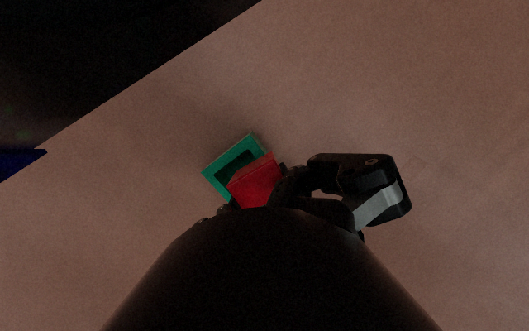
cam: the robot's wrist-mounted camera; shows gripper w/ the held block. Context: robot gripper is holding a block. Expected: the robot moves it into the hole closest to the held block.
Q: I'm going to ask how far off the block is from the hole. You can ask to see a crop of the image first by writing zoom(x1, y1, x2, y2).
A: zoom(160, 60, 340, 240)
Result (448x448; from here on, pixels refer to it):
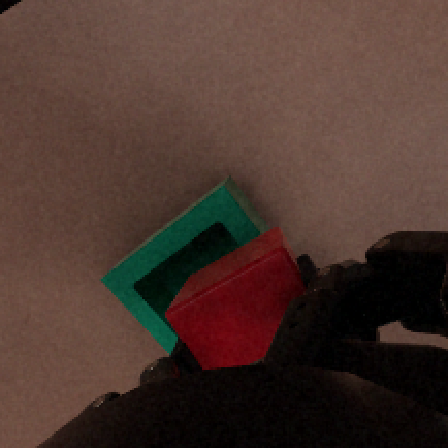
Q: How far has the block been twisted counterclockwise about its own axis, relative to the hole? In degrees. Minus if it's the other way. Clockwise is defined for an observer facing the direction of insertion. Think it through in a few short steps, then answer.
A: Across its leading end, its midline runs from (214, 319) to (303, 269)
Matched to the hole, that would run from (217, 323) to (300, 264)
So it's rolled about 6° clockwise
Final answer: -6
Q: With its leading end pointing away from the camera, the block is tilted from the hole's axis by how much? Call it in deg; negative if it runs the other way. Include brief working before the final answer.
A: Leading end at (258, 294)
30 mm back along its center line: (257, 317)
If it were straight, that would be at (257, 324)
The difference has a component of 6.2 px toward the camera
At about 2.27 px/mm, that's 6.2 / 2.27 = 2.7 mm
Its rear end leans asin(2.7 / 30) = 5° that way, so its leading end points away from the camera
Final answer: +5
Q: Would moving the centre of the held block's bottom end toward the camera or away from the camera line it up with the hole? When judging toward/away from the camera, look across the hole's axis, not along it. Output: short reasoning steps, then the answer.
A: Leading end at (258, 294), hole at (210, 296)
Gap along the axis ≈ 4.4 mm
Pushed straight in, it lands at (258, 291)
Its miss has a component of 13.2 px toward the camera
Scale that way ≈ 1.92 px/mm
Offset = 13.2 / 1.92 = 6.9 mm
Final answer: away
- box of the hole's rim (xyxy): [130, 219, 288, 364]
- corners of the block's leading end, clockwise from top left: (187, 276), (278, 224), (328, 311), (240, 359)
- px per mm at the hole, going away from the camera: 1.9
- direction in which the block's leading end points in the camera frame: [0.01, -0.23, 0.97]
